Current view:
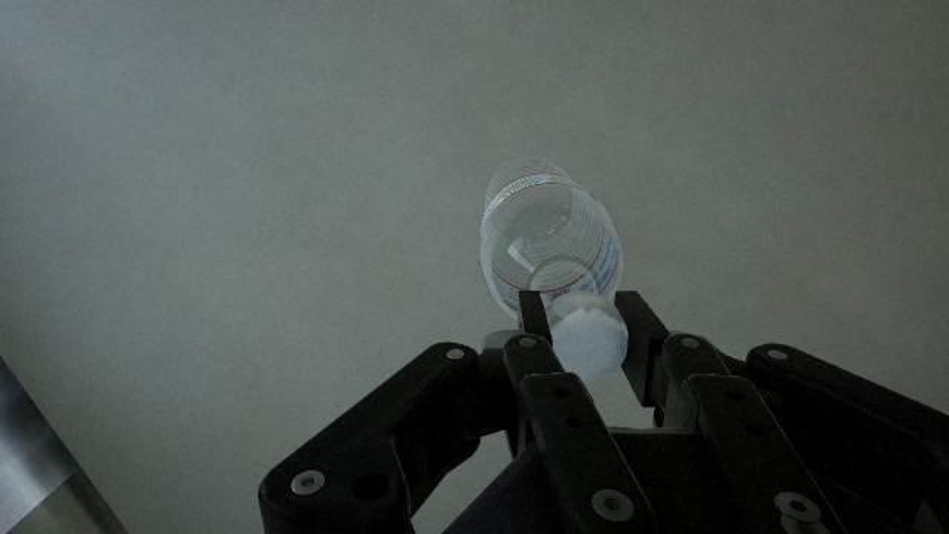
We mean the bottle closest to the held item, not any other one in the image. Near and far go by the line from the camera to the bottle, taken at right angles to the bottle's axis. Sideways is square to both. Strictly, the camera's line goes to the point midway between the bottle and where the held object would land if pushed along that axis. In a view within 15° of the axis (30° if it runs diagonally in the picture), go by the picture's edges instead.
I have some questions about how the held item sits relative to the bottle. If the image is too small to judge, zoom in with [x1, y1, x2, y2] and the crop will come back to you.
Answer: [490, 240, 640, 390]
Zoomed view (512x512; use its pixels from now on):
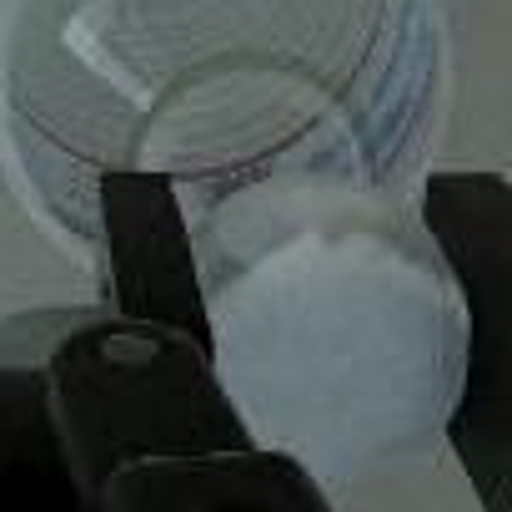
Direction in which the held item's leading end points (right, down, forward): [0.02, -0.33, 0.94]
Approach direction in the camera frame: [0.03, -0.32, 0.95]
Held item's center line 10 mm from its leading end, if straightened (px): (321, 355)
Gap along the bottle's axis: 9.3 mm
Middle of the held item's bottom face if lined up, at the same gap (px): (277, 248)
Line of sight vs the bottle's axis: 24.3°

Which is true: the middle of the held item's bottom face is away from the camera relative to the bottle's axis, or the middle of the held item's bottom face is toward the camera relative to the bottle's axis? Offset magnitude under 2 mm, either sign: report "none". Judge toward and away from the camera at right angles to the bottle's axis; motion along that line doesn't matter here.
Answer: Away

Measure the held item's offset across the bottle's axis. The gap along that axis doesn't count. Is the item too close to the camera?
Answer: No.
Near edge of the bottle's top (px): (226, 113)
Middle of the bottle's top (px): (263, 211)
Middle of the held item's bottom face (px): (302, 306)
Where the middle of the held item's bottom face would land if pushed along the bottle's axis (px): (287, 266)
